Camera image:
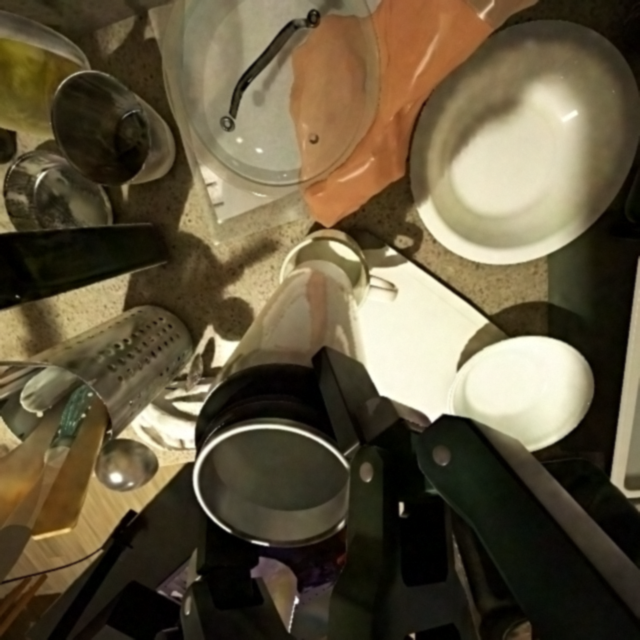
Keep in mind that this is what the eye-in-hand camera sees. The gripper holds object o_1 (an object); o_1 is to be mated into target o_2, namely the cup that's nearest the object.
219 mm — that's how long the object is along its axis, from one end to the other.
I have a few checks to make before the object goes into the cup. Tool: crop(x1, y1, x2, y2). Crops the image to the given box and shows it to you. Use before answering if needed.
crop(170, 160, 500, 490)
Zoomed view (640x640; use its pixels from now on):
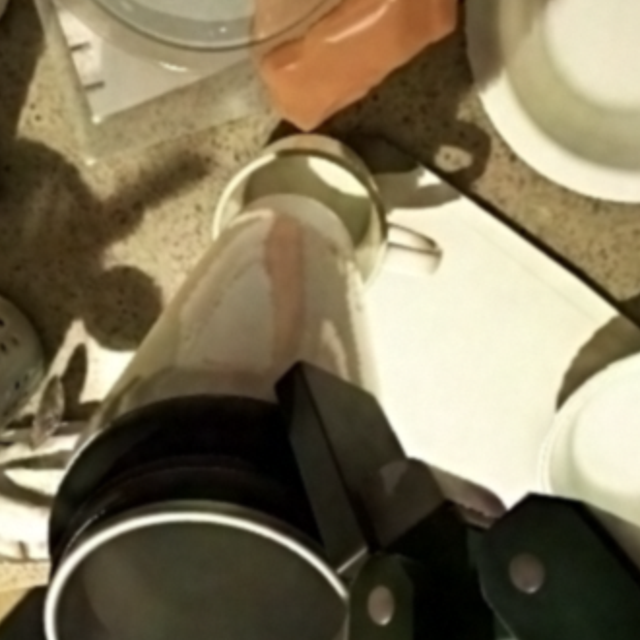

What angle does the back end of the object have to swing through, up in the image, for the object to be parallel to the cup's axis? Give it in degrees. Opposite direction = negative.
1

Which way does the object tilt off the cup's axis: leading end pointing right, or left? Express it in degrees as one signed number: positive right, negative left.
-1

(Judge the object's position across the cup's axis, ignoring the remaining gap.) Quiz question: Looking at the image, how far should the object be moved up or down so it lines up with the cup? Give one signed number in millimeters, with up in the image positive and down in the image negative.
+7.4 mm

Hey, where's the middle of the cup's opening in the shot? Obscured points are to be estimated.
(299, 238)

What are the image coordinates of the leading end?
(285, 262)

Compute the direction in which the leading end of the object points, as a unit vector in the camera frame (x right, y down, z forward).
[0.05, -0.36, 0.93]

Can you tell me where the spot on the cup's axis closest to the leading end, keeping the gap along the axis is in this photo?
(297, 248)

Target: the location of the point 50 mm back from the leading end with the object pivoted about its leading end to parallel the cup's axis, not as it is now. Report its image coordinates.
(277, 294)

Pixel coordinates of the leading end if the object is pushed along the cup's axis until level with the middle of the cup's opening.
(288, 252)
